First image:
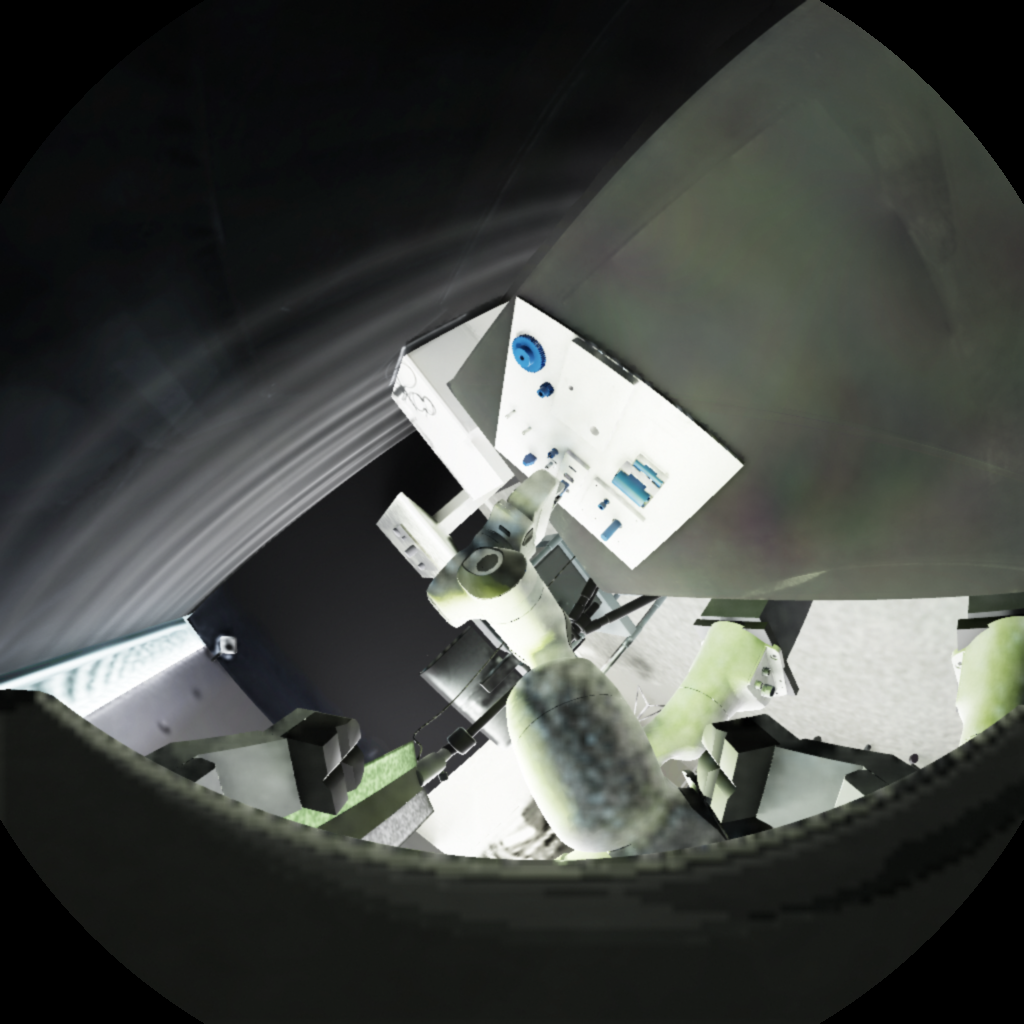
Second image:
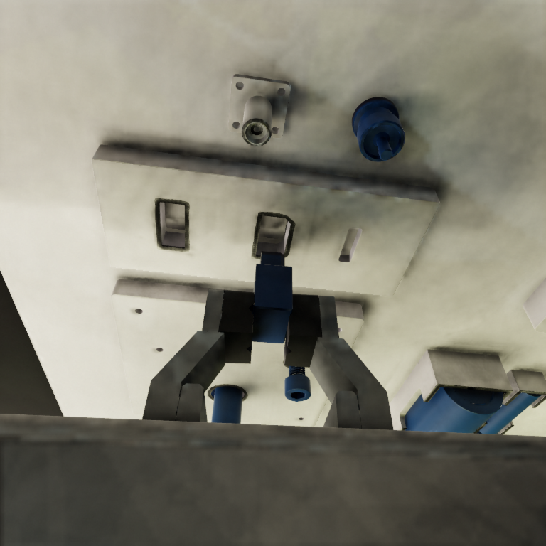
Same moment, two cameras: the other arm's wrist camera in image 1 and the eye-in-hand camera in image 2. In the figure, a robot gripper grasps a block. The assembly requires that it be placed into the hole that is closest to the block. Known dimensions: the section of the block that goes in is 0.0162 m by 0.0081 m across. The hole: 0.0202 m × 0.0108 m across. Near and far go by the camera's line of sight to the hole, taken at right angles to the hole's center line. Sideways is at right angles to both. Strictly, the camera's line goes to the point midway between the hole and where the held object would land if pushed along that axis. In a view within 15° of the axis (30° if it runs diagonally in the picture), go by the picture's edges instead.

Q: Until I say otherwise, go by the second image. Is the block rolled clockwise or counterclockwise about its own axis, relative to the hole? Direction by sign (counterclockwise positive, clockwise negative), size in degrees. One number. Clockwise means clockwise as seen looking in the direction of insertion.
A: +2
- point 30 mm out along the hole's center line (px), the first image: (558, 487)
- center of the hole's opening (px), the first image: (569, 477)
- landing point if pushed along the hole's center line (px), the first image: (570, 478)
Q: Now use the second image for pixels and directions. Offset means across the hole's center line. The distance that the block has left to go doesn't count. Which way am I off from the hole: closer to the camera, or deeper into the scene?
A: Deeper into the scene.
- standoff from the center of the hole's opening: 12 mm
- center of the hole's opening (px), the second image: (273, 238)
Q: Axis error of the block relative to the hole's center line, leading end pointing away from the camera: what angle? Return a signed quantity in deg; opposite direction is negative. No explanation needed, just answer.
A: -6
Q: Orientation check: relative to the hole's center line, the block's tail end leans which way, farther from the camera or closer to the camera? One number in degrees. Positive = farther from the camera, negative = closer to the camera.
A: +6
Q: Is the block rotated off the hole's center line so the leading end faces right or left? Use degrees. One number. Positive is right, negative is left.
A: 0
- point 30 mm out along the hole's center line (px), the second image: (272, 300)
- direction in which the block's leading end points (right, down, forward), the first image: [0.61, -0.67, 0.42]
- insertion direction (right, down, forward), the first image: [0.69, -0.61, 0.39]
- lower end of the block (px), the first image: (565, 482)
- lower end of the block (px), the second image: (271, 267)
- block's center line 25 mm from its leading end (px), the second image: (269, 327)
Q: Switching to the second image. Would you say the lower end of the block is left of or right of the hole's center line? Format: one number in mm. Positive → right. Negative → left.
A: -1
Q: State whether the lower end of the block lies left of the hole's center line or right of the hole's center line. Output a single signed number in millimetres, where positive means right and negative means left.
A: -1
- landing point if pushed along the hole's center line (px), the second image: (271, 243)
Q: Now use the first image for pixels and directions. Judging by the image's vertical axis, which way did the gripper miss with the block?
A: Down
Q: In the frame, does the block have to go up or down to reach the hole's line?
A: It has to go up in the frame.
